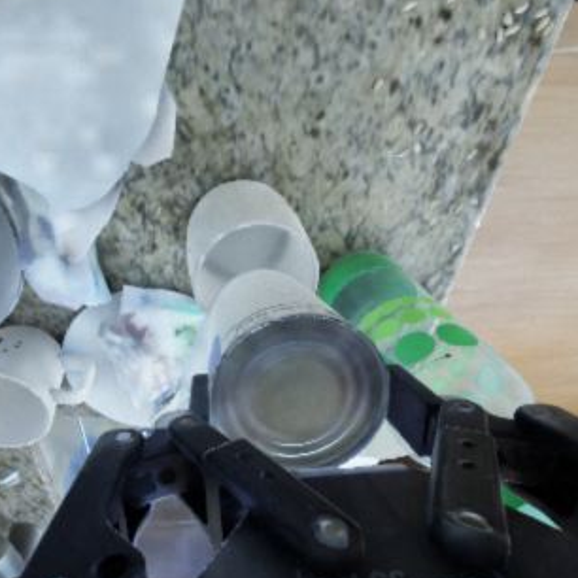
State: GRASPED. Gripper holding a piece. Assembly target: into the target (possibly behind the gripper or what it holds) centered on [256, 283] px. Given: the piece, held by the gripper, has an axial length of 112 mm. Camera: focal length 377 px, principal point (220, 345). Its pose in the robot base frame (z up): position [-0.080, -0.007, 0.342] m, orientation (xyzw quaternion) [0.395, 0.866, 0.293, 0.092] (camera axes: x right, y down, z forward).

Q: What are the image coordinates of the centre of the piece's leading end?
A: (262, 323)

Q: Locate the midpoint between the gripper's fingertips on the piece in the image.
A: (290, 380)

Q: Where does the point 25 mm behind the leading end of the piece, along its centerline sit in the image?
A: (267, 335)

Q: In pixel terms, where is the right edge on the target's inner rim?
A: (314, 263)

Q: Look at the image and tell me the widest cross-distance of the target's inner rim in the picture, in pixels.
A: 120 px

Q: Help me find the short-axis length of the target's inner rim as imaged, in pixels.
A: 105 px

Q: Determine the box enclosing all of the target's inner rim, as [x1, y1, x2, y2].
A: [197, 224, 315, 332]

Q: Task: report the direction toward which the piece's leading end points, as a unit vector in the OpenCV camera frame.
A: [-0.03, -0.35, 0.94]

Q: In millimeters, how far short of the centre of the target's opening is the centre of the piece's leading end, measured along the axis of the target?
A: Can't tell exactly at this size: probably 14 to 42 mm. A closer look would help.

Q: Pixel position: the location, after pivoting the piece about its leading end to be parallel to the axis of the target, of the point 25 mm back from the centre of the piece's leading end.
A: (269, 344)

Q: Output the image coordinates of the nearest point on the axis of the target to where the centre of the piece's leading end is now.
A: (260, 296)

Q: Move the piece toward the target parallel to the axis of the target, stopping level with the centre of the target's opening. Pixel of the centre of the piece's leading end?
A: (258, 309)

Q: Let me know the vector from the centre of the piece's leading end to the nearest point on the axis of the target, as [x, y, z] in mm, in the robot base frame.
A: [-13.5, -15.8, 0.0]

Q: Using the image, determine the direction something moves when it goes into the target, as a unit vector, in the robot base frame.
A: [0.00, 0.00, -1.00]

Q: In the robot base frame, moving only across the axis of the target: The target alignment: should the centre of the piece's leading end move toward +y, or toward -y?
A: -y

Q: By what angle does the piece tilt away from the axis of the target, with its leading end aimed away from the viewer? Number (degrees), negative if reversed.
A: +15

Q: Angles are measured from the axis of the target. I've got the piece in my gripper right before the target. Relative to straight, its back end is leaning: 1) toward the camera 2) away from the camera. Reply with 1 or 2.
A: 1

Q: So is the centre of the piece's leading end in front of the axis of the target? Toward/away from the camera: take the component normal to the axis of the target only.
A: No

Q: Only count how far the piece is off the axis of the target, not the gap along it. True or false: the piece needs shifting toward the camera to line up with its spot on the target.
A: True
